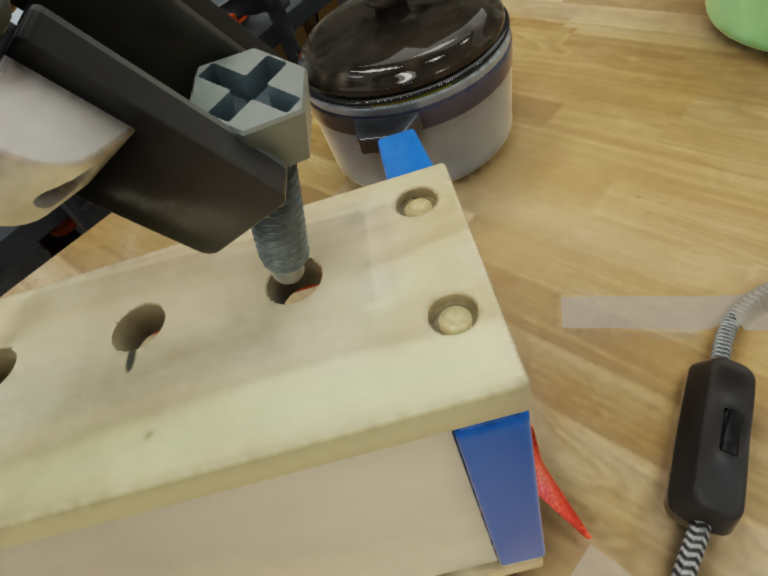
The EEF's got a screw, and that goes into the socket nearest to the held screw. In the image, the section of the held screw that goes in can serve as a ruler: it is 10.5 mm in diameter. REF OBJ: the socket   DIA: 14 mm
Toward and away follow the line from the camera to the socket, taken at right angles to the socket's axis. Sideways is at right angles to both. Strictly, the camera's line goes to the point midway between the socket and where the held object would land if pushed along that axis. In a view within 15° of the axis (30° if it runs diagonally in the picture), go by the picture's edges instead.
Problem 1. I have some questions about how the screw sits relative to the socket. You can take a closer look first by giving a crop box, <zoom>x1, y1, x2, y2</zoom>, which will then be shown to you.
<zoom>190, 160, 360, 330</zoom>
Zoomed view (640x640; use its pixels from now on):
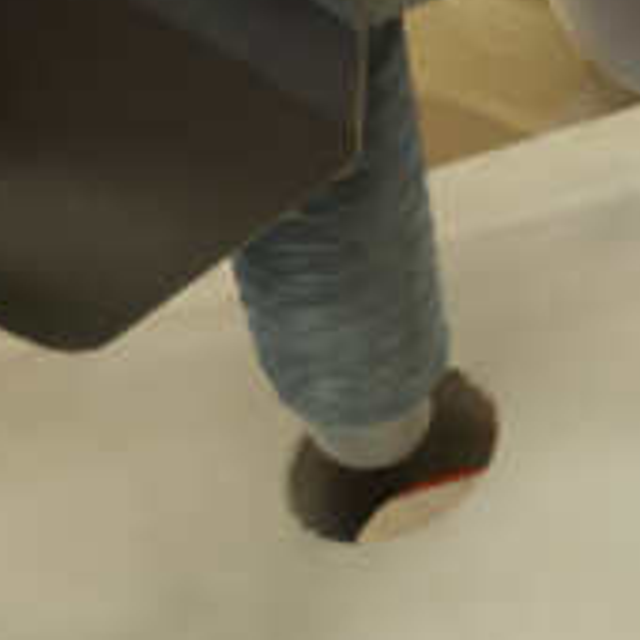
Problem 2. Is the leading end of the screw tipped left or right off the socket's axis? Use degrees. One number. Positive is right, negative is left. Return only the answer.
-10
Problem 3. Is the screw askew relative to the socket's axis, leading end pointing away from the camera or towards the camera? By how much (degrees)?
16° away
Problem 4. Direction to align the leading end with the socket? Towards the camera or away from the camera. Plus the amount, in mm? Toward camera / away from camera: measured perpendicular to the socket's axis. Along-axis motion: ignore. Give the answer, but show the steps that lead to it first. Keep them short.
Leading end at x=370, y=420, socket at x=390, y=452
Gap along the axis ≈ 3.6 mm
Pushed straight in, it lands at x=392, y=457
Its miss has a component of 5.8 px towards the camera
Scale that way ≈ 10.81 px/mm
Offset = 5.8 / 10.81 = 0.5 mm
Answer: 0.5 mm away
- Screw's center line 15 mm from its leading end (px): x=339, y=273
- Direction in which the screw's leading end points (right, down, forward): [-0.03, 0.52, 0.86]
